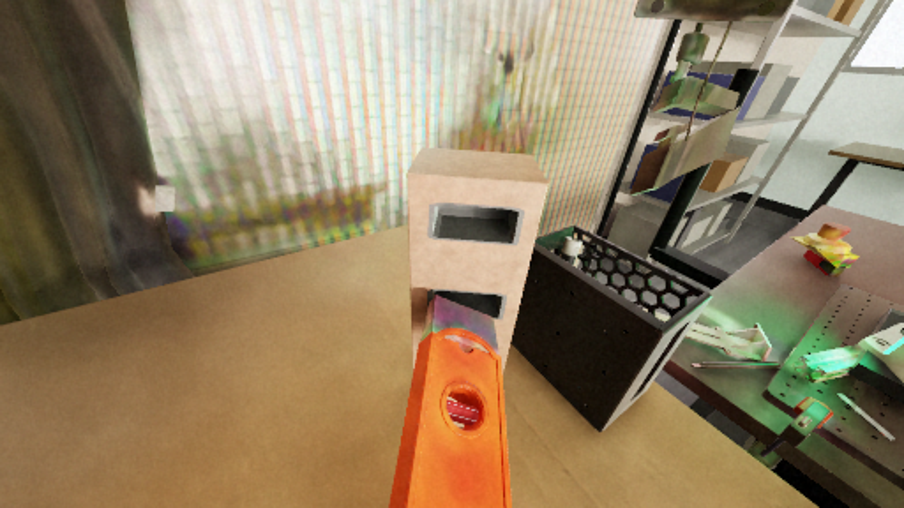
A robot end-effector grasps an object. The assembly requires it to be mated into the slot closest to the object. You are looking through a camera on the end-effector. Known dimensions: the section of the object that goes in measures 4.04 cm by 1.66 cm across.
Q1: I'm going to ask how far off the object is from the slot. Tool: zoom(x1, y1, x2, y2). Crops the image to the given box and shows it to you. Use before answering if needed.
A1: zoom(380, 228, 660, 508)
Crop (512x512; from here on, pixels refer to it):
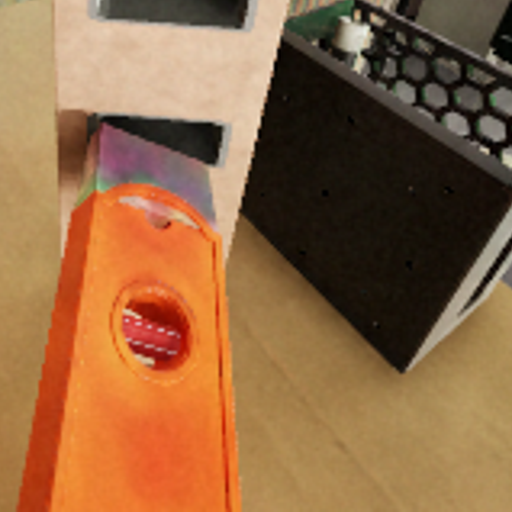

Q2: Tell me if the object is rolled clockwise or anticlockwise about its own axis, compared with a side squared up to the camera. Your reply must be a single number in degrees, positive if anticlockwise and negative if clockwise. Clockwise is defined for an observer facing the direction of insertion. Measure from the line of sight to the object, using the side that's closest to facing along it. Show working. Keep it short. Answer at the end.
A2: Across its leading end, its midline runs from (96, 125) to (201, 168)
Square to the camera, that would run from (91, 144) to (210, 151)
So it's rolled about 27° clockwise
So: -27

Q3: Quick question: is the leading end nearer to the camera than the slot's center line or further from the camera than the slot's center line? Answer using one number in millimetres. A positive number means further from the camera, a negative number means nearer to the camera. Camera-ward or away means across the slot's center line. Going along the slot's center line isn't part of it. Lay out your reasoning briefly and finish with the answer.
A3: Leading end at (150, 147), slot at (157, 140)
Gap along the axis ≈ 5.5 mm
Pushed straight in, it lands at (150, 136)
Its miss has a component of 3.9 px nearer to the camera
Scale that way ≈ 2.17 px/mm
Offset = 3.9 / 2.17 = 1.8 mm
So: -1.8

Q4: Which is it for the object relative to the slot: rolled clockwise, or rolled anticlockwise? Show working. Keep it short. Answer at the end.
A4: Across its leading end, its midline runs from (96, 125) to (201, 168)
Matched to the slot, that would run from (91, 142) to (209, 152)
So it's rolled about 25° clockwise
So: clockwise

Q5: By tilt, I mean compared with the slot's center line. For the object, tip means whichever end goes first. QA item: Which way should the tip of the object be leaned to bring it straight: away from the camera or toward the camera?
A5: The tip should be leaned 5° away from the camera.

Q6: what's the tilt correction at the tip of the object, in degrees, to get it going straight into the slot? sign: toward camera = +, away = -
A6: -5°
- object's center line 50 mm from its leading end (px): (142, 291)
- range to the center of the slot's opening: 19.2 cm
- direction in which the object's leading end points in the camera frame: [0.07, -0.62, 0.78]
